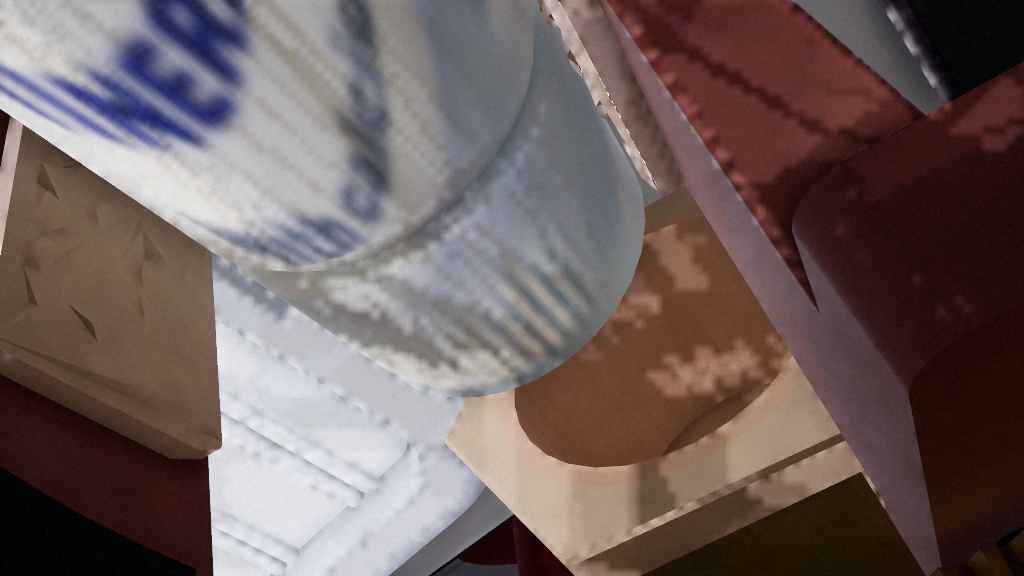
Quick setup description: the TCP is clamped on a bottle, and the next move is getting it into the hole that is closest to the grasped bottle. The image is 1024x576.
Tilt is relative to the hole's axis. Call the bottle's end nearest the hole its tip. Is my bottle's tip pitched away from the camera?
Yes.

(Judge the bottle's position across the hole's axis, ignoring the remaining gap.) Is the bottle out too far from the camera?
Yes
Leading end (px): [498, 254]
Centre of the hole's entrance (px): [651, 328]
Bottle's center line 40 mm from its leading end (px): [315, 55]
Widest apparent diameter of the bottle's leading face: 308 px
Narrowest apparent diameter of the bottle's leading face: 233 px
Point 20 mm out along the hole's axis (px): [576, 223]
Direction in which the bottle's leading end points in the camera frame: [0.43, 0.45, 0.78]
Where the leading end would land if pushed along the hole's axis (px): [571, 346]
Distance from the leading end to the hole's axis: 13.3 mm
